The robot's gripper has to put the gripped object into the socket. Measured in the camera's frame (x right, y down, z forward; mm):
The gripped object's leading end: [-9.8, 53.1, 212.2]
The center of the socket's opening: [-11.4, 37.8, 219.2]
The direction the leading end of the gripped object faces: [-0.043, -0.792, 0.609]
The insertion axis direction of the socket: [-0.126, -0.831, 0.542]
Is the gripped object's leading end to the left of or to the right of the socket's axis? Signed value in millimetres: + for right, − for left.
-0.5

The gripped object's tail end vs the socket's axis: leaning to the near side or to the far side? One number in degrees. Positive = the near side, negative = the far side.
4

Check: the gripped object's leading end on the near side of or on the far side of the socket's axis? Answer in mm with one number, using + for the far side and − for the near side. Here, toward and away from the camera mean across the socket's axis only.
2.5

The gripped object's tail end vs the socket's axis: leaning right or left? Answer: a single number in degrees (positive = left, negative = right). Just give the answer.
5
